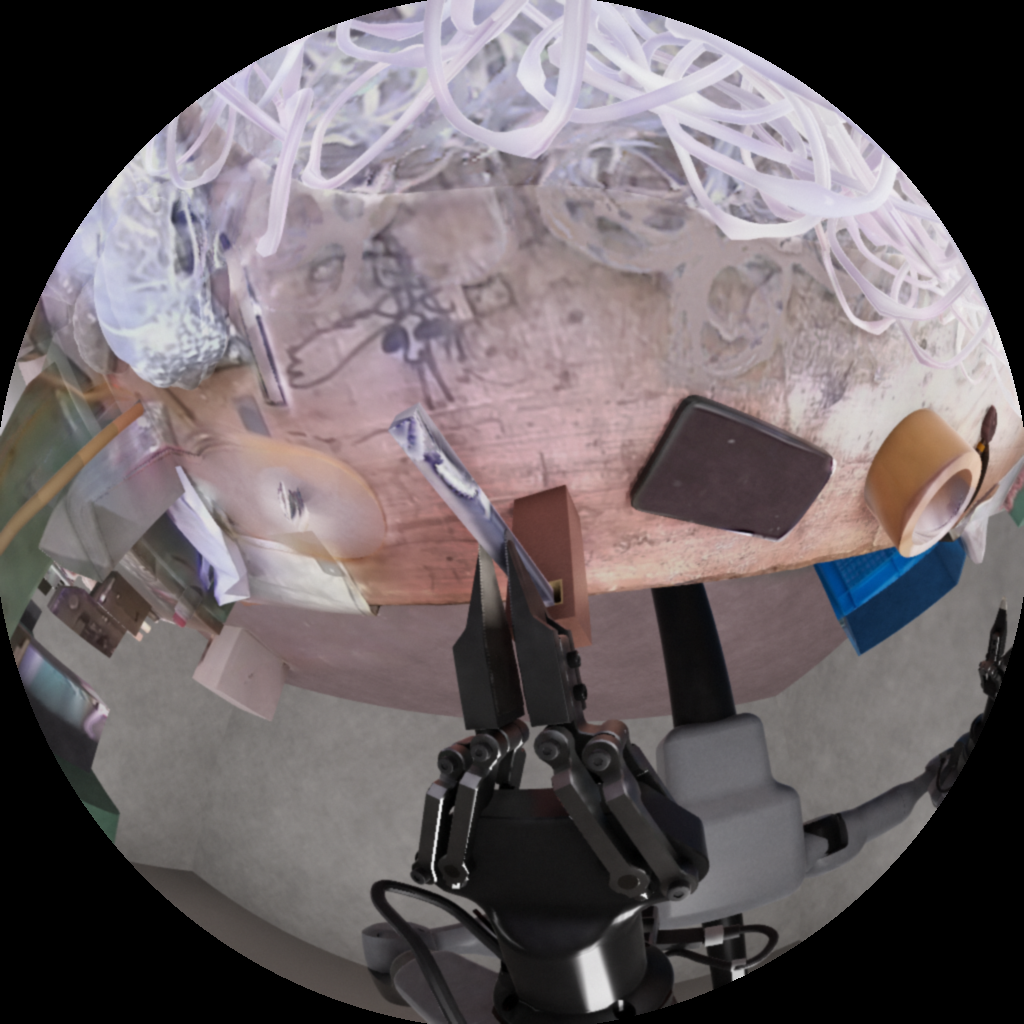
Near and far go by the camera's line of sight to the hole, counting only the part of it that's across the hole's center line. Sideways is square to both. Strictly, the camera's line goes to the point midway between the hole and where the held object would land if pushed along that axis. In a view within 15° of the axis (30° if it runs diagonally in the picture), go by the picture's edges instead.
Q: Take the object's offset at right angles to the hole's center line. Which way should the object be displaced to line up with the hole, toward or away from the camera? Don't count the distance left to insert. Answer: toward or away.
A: away

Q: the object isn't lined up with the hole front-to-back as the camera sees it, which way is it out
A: forward, toward the camera

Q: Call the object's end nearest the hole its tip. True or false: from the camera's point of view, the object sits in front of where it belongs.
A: True

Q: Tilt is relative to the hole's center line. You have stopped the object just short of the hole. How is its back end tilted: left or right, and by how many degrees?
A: Left, 3°

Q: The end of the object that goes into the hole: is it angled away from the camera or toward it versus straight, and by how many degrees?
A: Away from the camera, 2°

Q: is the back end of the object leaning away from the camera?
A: no

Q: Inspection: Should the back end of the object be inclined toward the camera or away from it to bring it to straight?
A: The back end should be inclined 2° away from the camera.
